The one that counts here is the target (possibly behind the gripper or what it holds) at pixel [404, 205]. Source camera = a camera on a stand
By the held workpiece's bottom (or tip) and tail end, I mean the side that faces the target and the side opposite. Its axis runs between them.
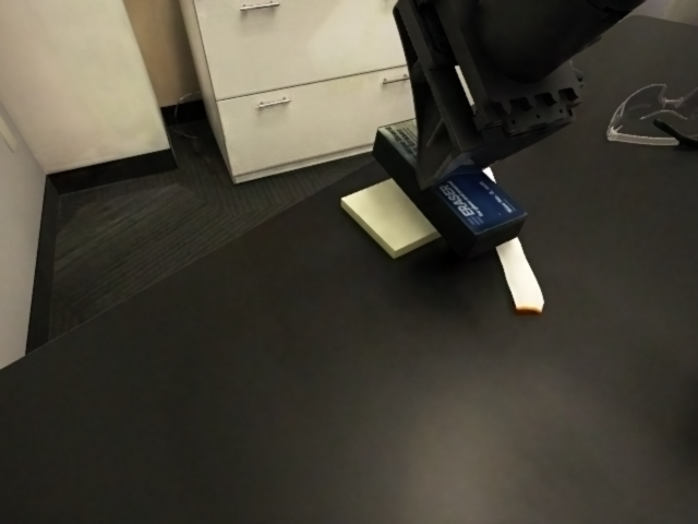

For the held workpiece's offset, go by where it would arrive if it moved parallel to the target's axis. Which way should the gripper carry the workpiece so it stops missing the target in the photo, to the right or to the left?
It should carry it to the left.
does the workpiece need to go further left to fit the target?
yes
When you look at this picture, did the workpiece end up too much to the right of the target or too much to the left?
right
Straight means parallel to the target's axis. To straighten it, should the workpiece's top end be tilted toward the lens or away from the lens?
Away from the lens, 5 degrees.
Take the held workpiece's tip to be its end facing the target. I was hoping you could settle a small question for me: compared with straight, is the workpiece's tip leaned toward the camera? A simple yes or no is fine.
No
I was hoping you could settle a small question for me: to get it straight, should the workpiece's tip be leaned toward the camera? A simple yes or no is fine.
Yes
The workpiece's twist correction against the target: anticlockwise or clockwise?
The twist correction is anticlockwise.
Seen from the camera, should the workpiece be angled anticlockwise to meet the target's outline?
Yes
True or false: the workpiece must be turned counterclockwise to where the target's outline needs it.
True
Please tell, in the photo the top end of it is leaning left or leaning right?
right
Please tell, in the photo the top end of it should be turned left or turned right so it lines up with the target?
left
